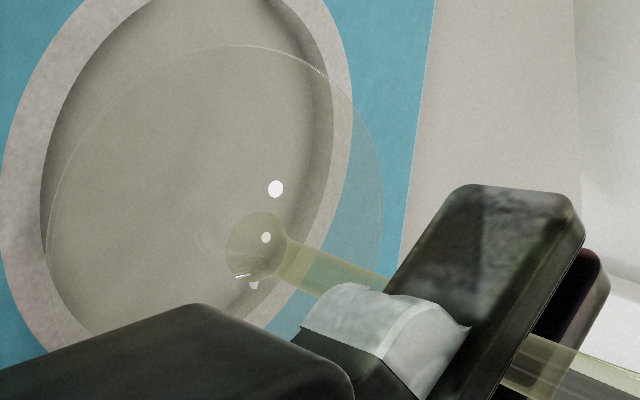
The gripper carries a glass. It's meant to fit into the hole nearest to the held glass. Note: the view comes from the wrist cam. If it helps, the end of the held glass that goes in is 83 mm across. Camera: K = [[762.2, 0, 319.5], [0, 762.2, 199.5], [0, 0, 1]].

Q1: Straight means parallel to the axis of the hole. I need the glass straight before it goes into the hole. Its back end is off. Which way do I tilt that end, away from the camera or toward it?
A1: Away from the camera.
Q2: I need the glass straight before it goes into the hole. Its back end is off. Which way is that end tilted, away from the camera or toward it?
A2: Toward the camera.
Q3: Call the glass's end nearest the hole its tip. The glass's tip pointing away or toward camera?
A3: away
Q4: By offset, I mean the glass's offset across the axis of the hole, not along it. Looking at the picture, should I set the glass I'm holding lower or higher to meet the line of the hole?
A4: higher
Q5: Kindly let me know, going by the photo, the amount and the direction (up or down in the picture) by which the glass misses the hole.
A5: Down, 10.7 mm
